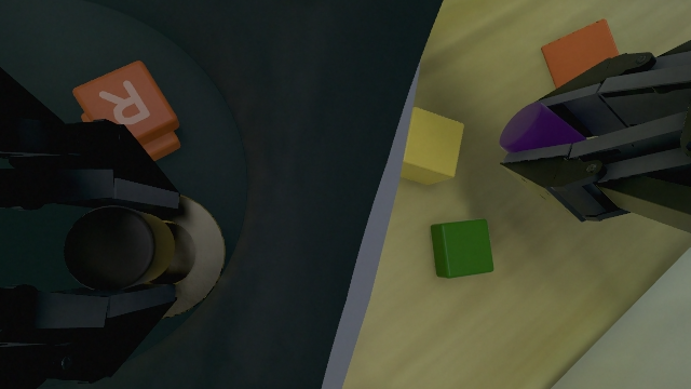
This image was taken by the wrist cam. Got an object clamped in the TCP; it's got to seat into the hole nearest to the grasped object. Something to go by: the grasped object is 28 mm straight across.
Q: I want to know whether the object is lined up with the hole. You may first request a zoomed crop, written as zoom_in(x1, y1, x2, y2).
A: zoom_in(40, 140, 260, 360)
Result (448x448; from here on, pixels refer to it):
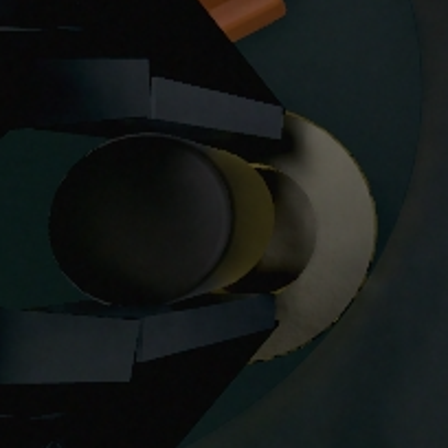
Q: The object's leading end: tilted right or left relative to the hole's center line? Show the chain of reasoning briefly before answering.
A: Leading end at [200, 219]
30 mm back along its center line: [149, 220]
If it were straight, that would be at [166, 220]
The difference has a component of 17.6 px left
At about 6.77 px/mm, that's 17.6 / 6.77 = 2.6 mm
Its rear end leans asin(2.6 / 30) = 5° that way, so its leading end points right
So: right
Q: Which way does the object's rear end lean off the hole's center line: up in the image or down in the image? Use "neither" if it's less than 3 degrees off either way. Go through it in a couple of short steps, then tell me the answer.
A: Leading end at [200, 219]
30 mm back along its center line: [149, 220]
If it were straight, that would be at [166, 220]
The difference has a component of 0.8 px up in the image
At about 6.2 px/mm, that's 0.8 / 6.2 = 0.1 mm
Its rear end leans asin(0.1 / 30) = 0° that way
So: neither
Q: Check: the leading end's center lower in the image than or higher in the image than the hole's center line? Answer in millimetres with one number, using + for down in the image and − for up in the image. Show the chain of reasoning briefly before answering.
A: Leading end at [200, 219], hole at [243, 232]
Gap along the axis ≈ 8.2 mm
Pushed straight in, it lands at [208, 219]
Its miss has a component of 14.0 px up in the image
Scale that way ≈ 4.9 px/mm
Offset = 14.0 / 4.9 = 2.9 mm
So: -2.9
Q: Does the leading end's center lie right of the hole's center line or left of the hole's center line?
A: left
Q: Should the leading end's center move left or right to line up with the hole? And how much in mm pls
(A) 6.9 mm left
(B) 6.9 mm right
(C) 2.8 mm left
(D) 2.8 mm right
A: B
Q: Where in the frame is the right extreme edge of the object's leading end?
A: [275, 219]
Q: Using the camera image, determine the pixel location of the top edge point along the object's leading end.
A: [204, 149]
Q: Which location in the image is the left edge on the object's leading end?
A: [124, 219]
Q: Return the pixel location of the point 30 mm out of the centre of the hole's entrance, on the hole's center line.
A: [219, 236]
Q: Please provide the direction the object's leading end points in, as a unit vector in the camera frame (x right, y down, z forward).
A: [-0.19, 0.12, 0.97]
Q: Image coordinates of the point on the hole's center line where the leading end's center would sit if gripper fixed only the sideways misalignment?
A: [238, 233]
